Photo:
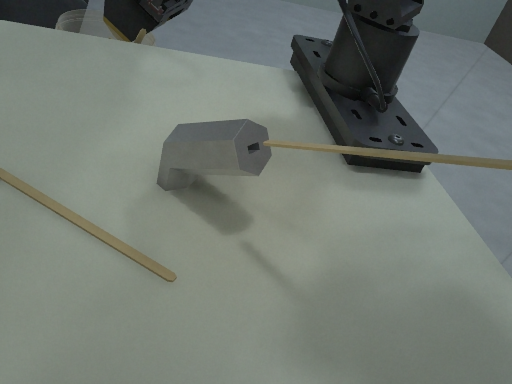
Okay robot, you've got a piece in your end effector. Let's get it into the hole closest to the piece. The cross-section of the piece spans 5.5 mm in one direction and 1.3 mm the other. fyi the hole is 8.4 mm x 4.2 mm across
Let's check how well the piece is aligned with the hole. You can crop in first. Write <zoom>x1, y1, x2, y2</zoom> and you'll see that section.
<zoom>190, 50, 360, 220</zoom>
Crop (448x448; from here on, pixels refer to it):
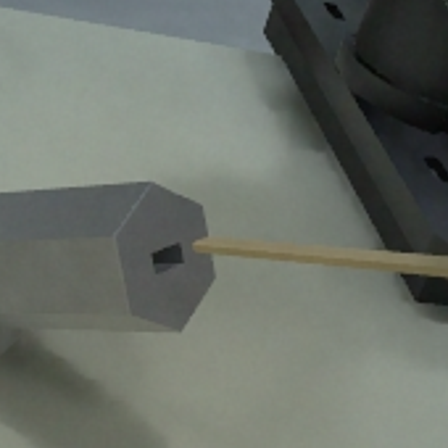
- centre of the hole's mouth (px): [167, 258]
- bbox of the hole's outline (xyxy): [151, 242, 184, 274]
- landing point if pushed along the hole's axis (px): [131, 246]
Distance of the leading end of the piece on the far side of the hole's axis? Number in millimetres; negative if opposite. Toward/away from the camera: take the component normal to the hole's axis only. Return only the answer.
-10
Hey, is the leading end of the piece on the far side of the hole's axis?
no
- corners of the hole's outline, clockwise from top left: [151, 253], [180, 242], [184, 263], [155, 274]
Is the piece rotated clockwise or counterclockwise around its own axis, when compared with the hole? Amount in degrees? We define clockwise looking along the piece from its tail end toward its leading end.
Unclear from this view: somewhere between 9° clockwise and 23° counterclockwise. I'd look again from closer, or from another side.
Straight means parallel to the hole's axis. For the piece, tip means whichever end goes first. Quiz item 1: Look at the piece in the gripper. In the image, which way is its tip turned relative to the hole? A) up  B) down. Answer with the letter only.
A
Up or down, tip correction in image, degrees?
Down 5°
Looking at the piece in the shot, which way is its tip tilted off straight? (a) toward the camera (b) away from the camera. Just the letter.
b
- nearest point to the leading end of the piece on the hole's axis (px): [235, 256]
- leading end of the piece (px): [199, 243]
